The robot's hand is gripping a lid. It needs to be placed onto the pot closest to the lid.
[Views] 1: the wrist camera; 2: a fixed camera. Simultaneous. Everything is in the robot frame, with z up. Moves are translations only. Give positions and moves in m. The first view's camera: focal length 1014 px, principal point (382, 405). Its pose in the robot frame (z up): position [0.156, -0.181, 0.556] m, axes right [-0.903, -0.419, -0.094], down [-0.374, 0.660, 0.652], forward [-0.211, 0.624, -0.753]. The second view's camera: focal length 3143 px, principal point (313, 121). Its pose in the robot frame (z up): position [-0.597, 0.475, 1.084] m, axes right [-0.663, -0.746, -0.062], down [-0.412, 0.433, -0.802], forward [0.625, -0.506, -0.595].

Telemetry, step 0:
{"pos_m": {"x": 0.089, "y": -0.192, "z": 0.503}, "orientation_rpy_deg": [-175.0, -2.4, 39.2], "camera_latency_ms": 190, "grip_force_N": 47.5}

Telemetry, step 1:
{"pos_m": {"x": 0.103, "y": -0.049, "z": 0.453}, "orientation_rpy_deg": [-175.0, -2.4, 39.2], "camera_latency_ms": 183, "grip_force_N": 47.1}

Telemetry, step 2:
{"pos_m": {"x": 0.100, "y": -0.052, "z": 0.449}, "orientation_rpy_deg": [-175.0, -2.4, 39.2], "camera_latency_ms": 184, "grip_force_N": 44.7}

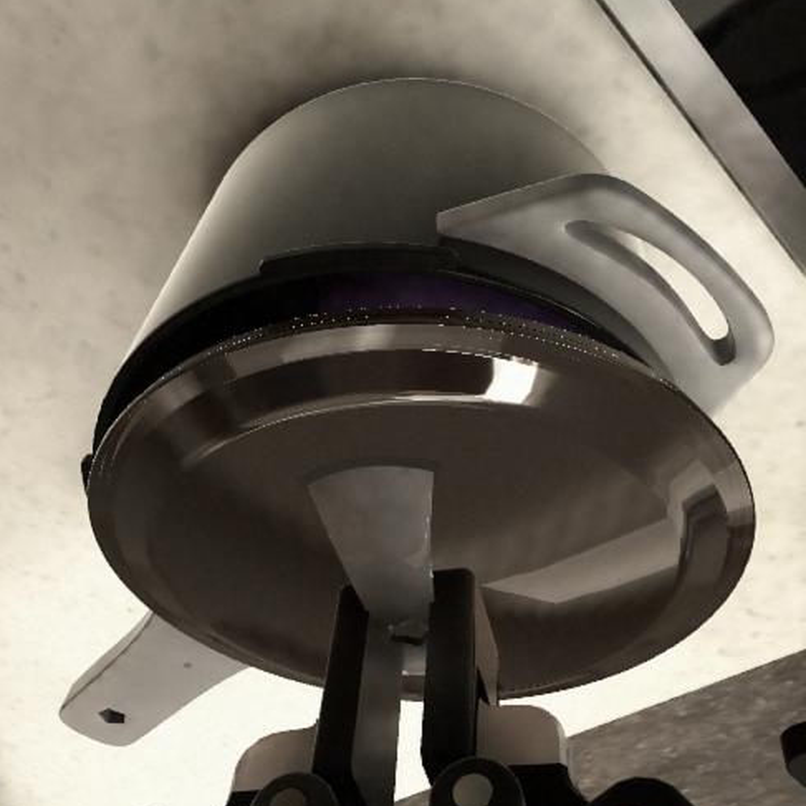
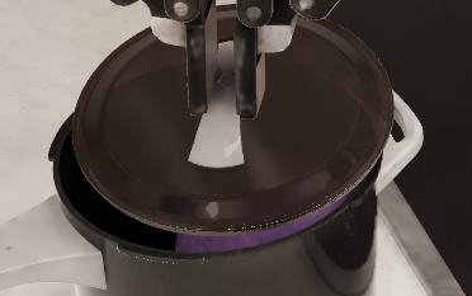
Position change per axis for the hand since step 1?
{"x": -0.003, "y": -0.003, "z": -0.004}
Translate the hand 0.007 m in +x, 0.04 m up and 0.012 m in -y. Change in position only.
{"x": 0.007, "y": -0.012, "z": 0.040}
